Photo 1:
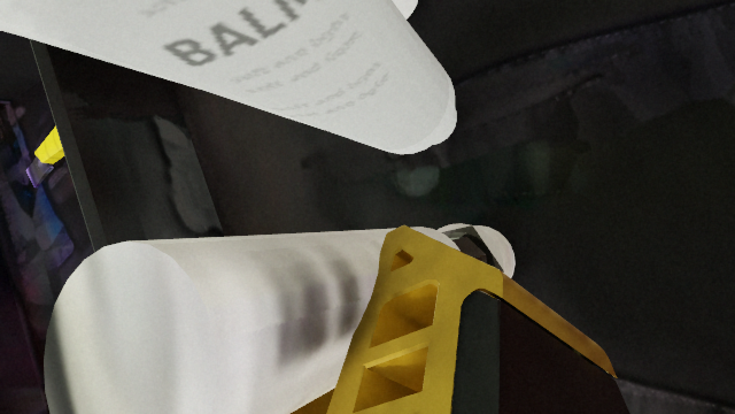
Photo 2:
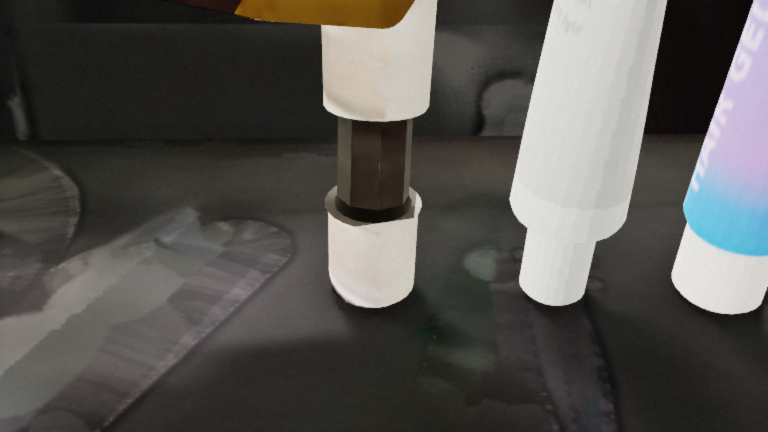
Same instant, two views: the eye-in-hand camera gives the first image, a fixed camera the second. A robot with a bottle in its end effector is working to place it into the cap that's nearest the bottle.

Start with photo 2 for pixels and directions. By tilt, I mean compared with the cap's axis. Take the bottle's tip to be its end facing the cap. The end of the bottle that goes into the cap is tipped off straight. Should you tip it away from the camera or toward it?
away

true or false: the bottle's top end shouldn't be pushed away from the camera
true
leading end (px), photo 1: (457, 268)
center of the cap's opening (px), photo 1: (459, 267)
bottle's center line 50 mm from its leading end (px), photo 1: (361, 297)
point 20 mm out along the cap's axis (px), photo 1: (439, 272)
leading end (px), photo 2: (373, 195)
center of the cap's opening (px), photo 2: (373, 202)
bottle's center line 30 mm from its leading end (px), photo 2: (375, 72)
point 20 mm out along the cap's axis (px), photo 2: (375, 128)
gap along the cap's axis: 1.9 mm
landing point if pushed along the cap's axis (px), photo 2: (372, 202)
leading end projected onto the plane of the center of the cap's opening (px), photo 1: (459, 267)
